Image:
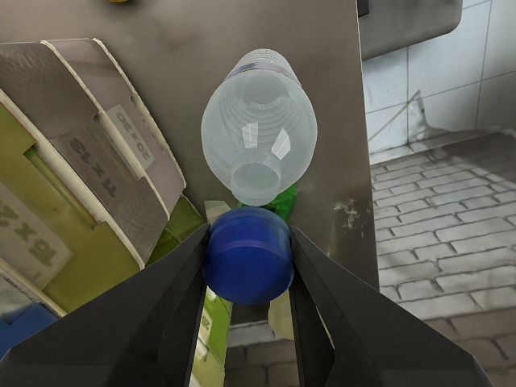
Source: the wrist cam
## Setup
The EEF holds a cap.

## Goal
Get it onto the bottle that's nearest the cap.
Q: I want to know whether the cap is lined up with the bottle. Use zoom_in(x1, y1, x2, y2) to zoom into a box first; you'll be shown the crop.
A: zoom_in(150, 130, 360, 340)
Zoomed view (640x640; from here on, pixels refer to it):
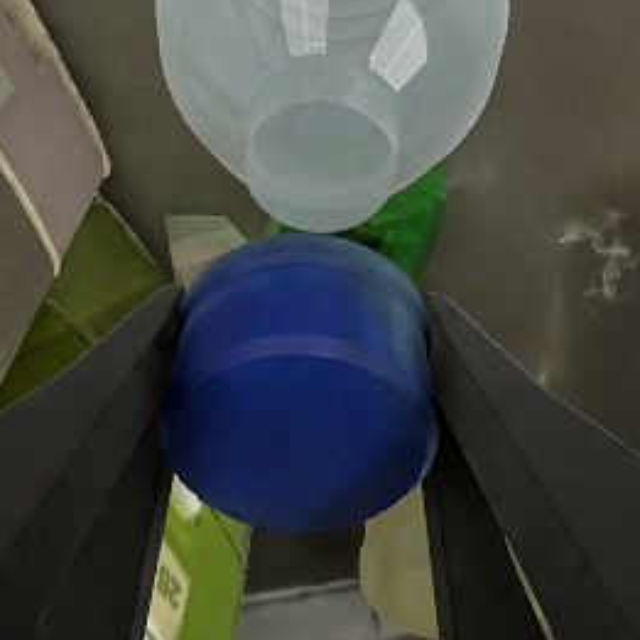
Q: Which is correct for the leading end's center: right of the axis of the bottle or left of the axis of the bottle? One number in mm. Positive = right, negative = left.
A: -0.4
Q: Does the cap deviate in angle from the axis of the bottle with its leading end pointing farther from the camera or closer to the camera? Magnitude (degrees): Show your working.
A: Leading end at [304, 338]
20 mm back along its center line: [298, 450]
If it were straight, that would be at [294, 454]
The difference has a component of 4.0 px closer to the camera
At about 5.57 px/mm, that's 4.0 / 5.57 = 0.7 mm
Its rear end leans asin(0.7 / 20) = 2° that way, so its leading end points farther from the camera
Answer: farther, 2°
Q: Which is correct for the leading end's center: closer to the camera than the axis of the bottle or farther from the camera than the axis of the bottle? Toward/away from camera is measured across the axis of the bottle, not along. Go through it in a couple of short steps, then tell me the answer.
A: Leading end at [304, 338], bottle at [319, 170]
Gap along the axis ≈ 33.2 mm
Pushed straight on, it lands at [314, 207]
Its miss has a component of 37.0 px farther from the camera
Scale that way ≈ 4.87 px/mm
Offset = 37.0 / 4.87 = 7.6 mm
Answer: farther
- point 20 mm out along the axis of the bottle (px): [314, 239]
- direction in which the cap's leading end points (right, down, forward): [0.01, -0.51, 0.86]
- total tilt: 2°
